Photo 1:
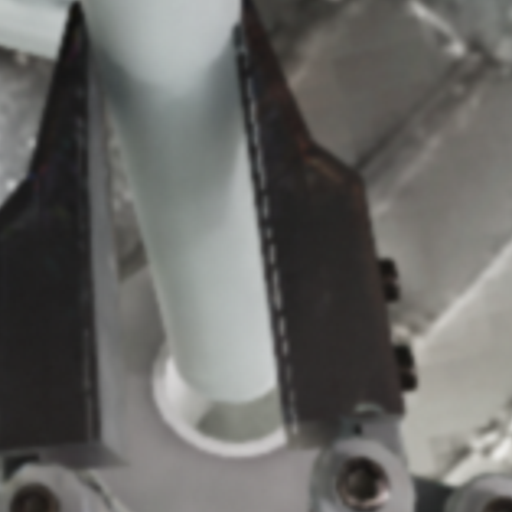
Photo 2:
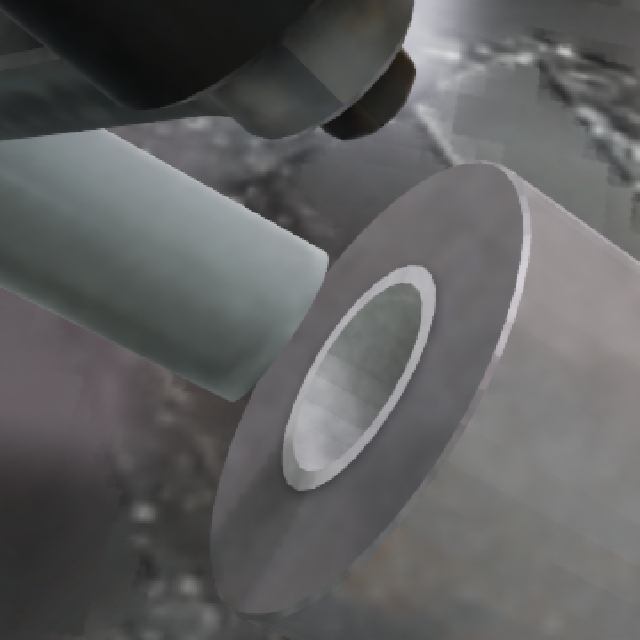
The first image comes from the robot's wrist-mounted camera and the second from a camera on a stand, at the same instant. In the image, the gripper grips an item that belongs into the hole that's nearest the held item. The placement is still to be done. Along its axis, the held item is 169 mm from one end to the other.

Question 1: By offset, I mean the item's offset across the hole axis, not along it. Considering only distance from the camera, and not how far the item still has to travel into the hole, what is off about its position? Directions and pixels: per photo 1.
It is too close to the camera
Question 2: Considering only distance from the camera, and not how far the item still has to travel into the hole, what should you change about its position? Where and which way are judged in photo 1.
Move it farther from the camera
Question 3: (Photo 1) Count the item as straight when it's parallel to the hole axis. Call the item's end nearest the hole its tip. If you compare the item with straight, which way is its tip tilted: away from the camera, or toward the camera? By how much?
Toward the camera, 5 degrees
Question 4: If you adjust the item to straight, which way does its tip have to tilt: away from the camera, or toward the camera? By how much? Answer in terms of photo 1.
Away from the camera, 5 degrees
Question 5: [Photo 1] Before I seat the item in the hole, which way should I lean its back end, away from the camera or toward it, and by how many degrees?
Toward the camera, by 5 degrees.
